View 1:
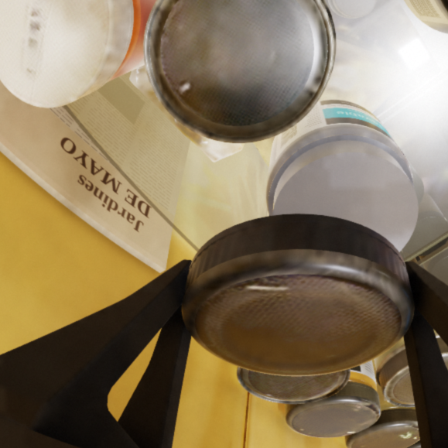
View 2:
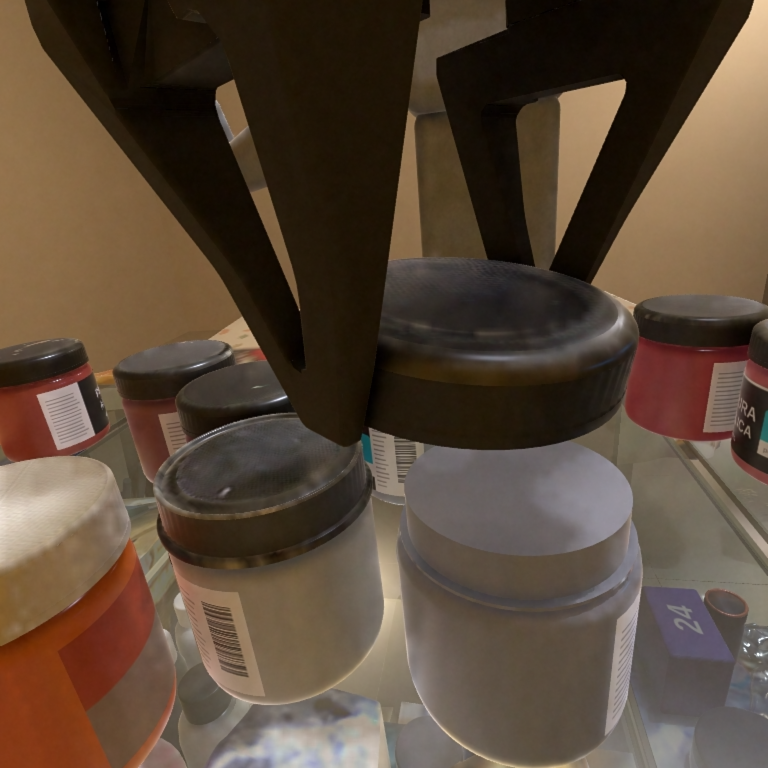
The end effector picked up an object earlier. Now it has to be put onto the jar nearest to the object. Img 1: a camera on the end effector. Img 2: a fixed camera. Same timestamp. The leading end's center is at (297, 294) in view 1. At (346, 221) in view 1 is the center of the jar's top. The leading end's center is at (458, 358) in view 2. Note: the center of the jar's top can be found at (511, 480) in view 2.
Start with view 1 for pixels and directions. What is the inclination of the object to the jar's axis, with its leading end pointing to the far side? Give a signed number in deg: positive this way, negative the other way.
-10

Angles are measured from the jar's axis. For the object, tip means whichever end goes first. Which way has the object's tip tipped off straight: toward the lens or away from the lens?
Toward the lens, by 10°.

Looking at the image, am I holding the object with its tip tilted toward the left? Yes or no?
No

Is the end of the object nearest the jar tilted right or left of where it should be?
right

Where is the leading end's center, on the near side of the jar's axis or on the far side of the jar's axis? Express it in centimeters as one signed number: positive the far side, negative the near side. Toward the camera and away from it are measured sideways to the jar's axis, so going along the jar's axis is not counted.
-0.32

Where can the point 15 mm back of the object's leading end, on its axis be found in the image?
(298, 335)

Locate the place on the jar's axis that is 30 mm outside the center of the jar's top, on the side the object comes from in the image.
(358, 268)

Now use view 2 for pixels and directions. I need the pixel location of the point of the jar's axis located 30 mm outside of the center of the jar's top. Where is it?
(511, 381)

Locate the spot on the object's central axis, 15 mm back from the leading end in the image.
(465, 294)

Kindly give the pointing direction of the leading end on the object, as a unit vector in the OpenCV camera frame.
[-0.02, 0.88, 0.48]

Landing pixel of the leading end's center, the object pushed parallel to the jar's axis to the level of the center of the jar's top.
(464, 514)

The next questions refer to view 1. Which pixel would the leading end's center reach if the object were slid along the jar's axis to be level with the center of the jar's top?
(296, 221)
